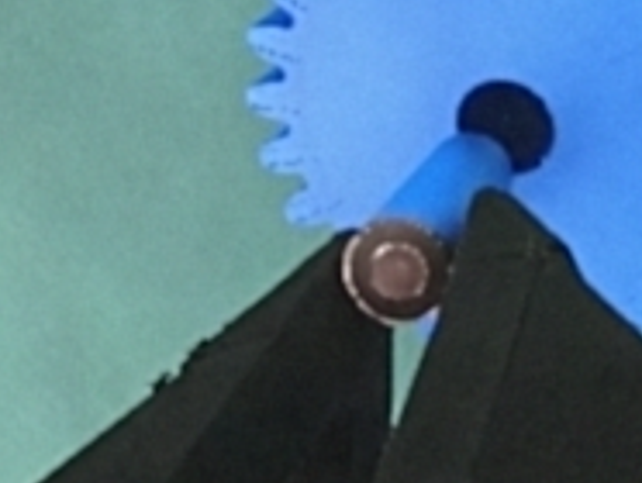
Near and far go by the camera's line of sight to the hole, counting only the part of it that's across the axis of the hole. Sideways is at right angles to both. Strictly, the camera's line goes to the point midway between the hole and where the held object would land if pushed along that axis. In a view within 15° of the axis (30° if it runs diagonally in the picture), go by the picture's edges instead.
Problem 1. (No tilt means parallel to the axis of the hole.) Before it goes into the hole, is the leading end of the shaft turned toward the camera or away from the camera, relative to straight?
away

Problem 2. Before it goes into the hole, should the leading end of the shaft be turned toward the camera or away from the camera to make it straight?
toward

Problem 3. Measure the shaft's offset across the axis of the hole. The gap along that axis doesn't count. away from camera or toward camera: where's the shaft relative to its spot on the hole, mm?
away from camera, 6.2 mm

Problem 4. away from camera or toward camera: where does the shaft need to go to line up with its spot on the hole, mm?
toward camera, 6.2 mm
